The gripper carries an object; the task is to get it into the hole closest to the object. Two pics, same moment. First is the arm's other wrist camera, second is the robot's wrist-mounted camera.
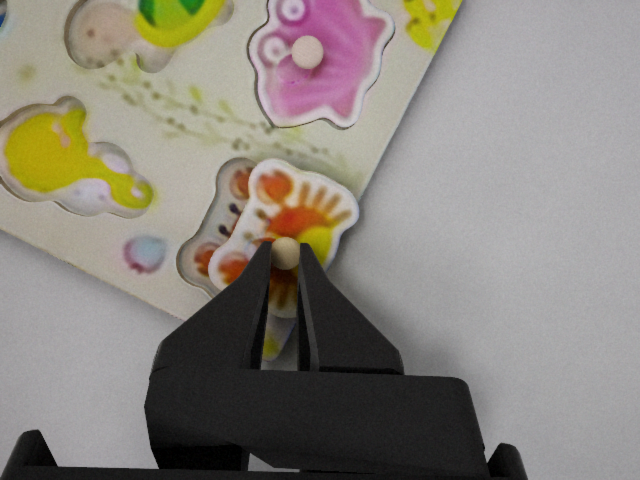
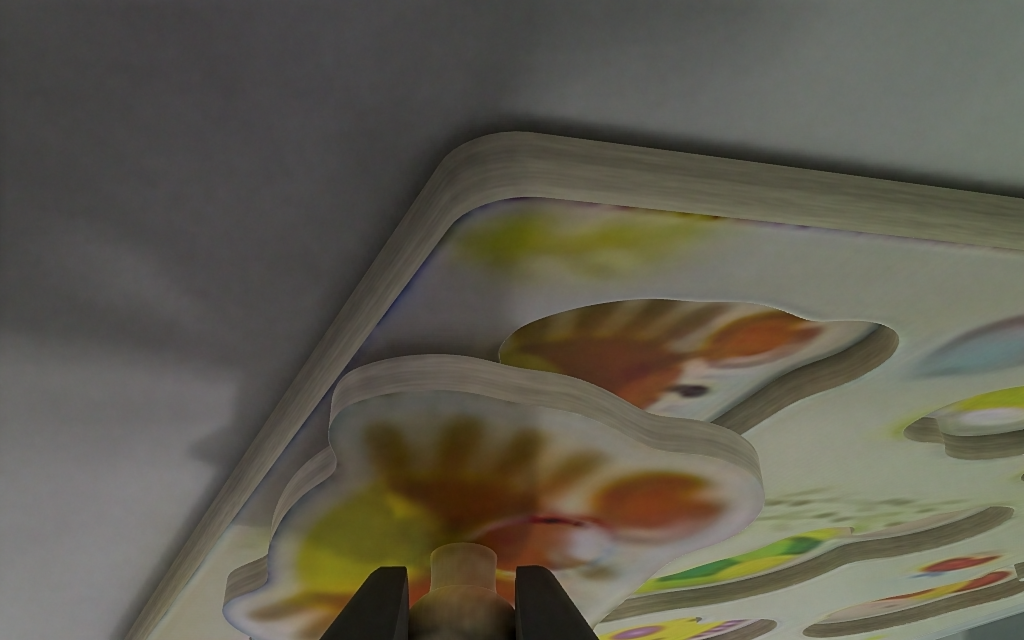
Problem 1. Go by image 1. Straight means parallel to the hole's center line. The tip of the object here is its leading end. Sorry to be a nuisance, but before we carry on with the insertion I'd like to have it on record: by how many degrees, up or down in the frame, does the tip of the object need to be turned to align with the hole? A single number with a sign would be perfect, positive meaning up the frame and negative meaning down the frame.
-14°
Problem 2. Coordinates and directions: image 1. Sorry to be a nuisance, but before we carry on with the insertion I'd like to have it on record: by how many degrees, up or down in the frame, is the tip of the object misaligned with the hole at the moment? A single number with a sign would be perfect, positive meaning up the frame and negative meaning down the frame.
+14°
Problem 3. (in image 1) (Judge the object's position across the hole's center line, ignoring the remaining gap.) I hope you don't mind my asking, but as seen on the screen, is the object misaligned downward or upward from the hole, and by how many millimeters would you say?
Downward, 1 mm
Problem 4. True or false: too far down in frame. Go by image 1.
True
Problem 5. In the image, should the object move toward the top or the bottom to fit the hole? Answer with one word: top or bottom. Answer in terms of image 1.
top
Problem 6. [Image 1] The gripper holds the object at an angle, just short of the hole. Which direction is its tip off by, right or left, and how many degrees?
Left, 7 degrees
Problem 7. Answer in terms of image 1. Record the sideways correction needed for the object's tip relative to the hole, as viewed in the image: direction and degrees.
Right, 7°
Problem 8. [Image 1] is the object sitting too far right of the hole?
yes
